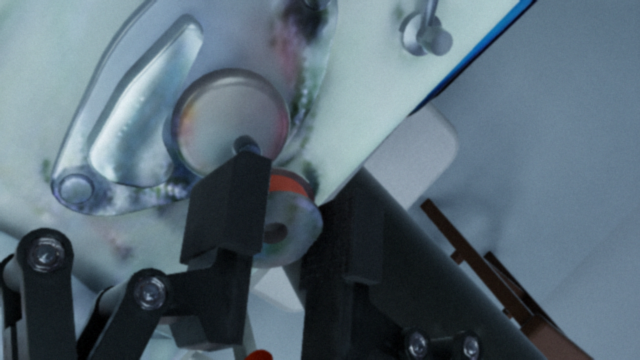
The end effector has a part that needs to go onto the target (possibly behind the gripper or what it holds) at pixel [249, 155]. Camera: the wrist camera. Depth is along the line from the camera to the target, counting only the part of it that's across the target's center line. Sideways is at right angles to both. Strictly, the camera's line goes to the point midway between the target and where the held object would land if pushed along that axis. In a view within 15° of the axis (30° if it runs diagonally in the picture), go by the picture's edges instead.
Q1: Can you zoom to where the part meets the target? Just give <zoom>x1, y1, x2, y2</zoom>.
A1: <zoom>170, 90, 360, 280</zoom>
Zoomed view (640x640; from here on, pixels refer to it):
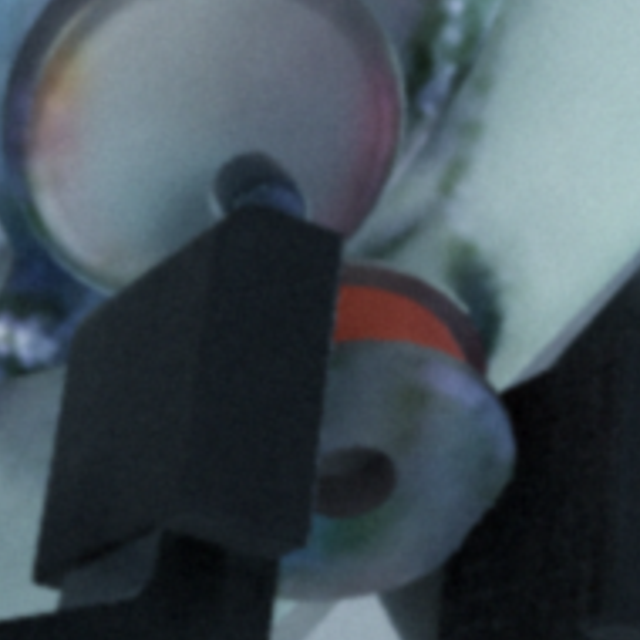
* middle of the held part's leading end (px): (322, 387)
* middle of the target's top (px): (267, 219)
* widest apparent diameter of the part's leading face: 332 px
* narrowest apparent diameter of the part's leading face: 243 px
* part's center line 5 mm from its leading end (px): (334, 439)
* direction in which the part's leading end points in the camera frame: [-0.22, -0.63, 0.75]
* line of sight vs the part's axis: 42.5°
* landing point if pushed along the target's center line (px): (300, 349)
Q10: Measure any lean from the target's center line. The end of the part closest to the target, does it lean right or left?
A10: It leans right.
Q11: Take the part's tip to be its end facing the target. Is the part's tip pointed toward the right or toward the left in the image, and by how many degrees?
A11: Toward the right, 11.0°
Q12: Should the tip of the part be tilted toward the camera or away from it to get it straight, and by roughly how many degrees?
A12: Away from the camera, 7.5°
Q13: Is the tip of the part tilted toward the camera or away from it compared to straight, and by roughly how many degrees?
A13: Toward the camera, 7.5°
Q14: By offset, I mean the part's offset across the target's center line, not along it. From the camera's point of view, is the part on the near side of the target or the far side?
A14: The far side.
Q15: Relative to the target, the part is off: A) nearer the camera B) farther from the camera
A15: B
